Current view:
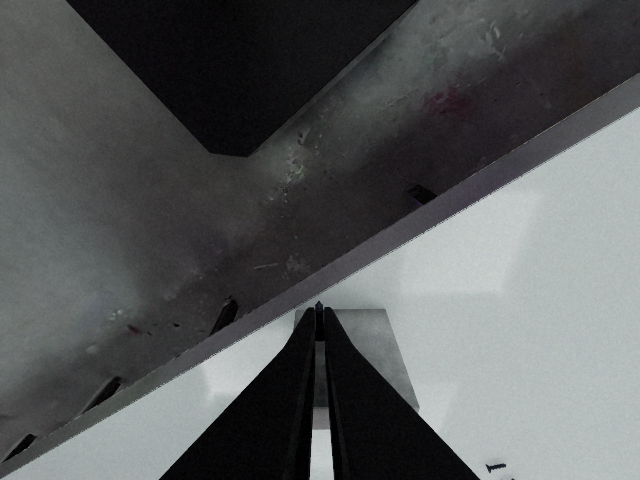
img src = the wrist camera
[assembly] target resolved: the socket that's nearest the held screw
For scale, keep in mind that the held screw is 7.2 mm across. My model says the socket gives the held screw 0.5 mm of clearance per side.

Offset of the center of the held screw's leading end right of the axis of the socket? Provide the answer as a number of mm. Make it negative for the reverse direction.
-3
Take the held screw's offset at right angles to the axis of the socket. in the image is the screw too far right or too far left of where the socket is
too far left
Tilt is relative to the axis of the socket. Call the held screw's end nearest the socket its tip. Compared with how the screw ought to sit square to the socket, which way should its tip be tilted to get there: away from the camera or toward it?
Away from the camera
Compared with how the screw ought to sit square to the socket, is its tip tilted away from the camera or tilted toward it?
Toward it
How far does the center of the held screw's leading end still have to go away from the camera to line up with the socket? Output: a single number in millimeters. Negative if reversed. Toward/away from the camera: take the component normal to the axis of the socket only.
-4
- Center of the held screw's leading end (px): (319, 335)
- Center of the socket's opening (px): (326, 371)
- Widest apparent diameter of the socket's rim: 17 px
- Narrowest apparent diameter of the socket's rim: 16 px
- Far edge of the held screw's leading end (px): (320, 330)
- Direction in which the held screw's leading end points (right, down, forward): [0.02, 0.93, 0.36]
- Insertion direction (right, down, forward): [0.02, 0.89, 0.45]
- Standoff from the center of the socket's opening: 20 mm
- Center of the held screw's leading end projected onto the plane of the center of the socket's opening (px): (320, 364)
